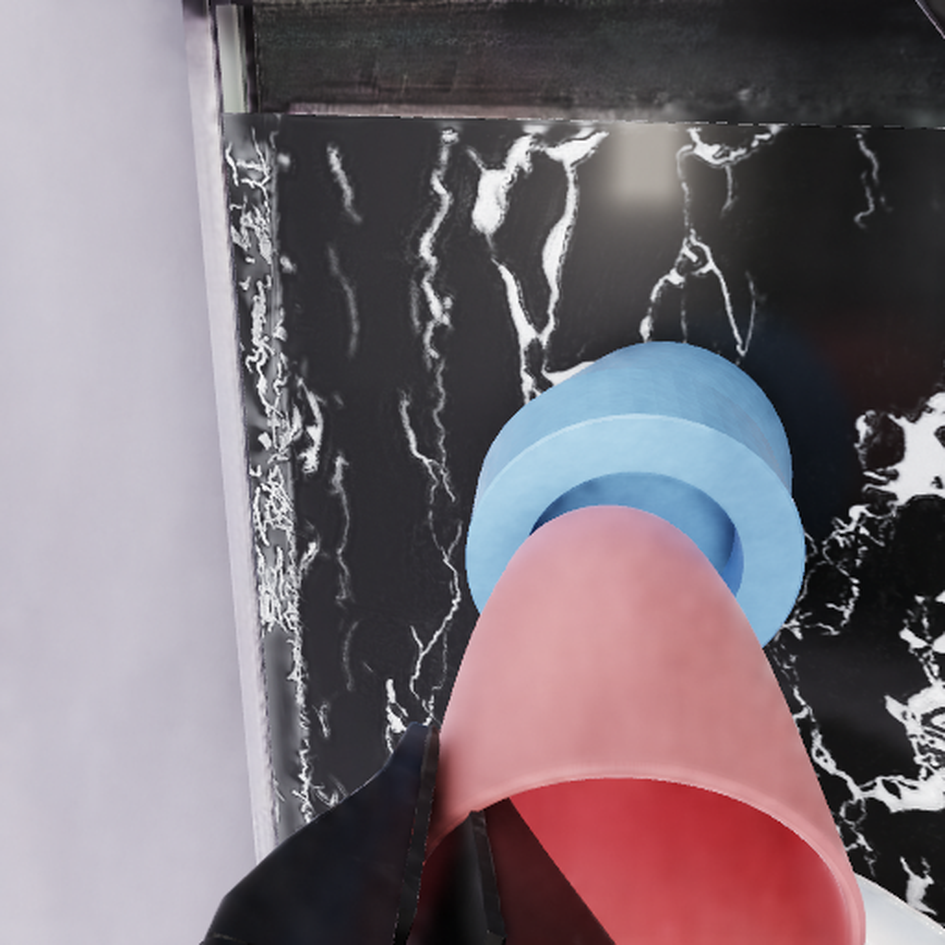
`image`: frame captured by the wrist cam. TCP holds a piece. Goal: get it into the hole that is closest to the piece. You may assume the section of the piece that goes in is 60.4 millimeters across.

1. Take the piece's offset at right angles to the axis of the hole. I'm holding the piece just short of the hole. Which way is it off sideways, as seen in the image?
Left.
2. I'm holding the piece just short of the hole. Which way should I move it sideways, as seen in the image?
Right.
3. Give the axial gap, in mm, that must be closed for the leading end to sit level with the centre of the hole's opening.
12.7 mm
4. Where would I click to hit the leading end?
(606, 584)
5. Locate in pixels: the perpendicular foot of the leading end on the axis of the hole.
(634, 594)
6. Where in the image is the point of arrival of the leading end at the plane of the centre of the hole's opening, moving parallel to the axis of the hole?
(605, 559)
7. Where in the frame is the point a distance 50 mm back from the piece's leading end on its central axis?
(613, 711)
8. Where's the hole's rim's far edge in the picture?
(637, 655)
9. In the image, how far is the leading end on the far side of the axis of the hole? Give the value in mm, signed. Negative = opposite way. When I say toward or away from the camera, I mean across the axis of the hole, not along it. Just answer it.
-3.6
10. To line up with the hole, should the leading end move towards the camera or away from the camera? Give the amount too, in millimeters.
Away, 3.6 mm
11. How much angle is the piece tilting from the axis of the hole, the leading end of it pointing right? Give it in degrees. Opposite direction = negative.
0
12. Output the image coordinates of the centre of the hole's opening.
(632, 568)
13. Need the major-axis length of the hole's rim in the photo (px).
220 px
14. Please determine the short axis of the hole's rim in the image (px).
183 px
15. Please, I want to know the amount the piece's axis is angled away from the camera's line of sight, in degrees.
34°
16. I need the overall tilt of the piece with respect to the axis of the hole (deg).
0°
